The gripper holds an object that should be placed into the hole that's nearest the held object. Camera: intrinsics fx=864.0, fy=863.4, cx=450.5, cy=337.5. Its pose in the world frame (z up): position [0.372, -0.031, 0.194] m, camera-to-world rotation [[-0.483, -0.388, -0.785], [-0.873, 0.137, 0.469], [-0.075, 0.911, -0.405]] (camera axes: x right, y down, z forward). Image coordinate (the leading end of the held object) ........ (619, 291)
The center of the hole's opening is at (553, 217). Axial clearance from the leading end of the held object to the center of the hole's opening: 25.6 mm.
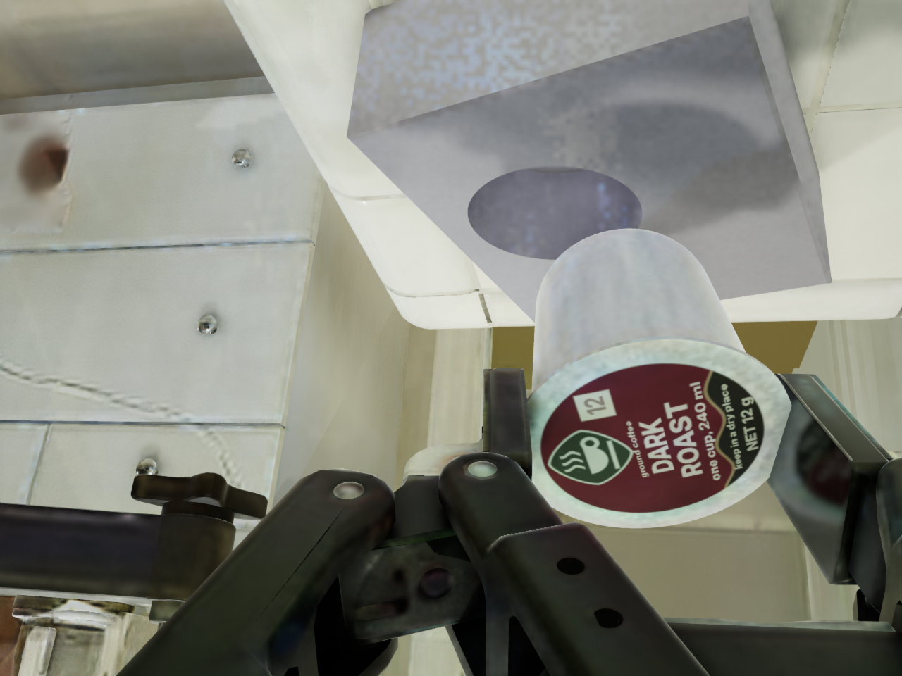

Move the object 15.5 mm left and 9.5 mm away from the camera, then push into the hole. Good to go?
No. Swing the object's back end 6° left and 25° away from the camera, pivoting on its leading end. Then make that move, and guide it straight in.

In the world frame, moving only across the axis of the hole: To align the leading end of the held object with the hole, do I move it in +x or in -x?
-x

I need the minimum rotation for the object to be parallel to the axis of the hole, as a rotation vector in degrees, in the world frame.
[-14, -21, 0]

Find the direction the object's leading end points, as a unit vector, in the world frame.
[-0.35, 0.24, -0.90]

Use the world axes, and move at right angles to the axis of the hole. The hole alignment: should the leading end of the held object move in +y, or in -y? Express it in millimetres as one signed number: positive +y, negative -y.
+17.9

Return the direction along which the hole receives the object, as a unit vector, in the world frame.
[0.00, 0.00, -1.00]
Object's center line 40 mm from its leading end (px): (645, 420)
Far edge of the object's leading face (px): (620, 350)
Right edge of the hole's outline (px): (642, 216)
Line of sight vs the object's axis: 39°
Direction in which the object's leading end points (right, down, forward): [0.02, -0.65, 0.76]
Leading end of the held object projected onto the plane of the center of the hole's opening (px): (618, 194)
